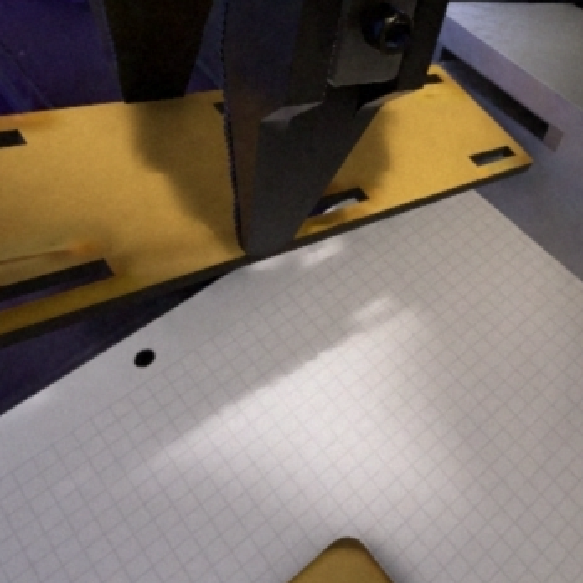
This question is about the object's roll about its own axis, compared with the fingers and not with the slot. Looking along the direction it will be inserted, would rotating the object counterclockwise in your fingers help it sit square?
Yes

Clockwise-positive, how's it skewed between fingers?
+9°

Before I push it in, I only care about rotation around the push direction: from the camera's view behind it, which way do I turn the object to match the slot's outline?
Counterclockwise

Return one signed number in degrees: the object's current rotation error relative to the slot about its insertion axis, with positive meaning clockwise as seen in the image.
9

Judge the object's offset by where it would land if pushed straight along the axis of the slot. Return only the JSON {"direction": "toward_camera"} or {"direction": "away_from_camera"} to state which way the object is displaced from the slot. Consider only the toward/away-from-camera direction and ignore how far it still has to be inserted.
{"direction": "away_from_camera"}

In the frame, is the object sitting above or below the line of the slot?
Below

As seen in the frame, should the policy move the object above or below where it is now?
Above

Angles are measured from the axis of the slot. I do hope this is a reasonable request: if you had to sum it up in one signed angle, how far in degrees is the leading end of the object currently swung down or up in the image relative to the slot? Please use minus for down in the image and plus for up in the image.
+2°
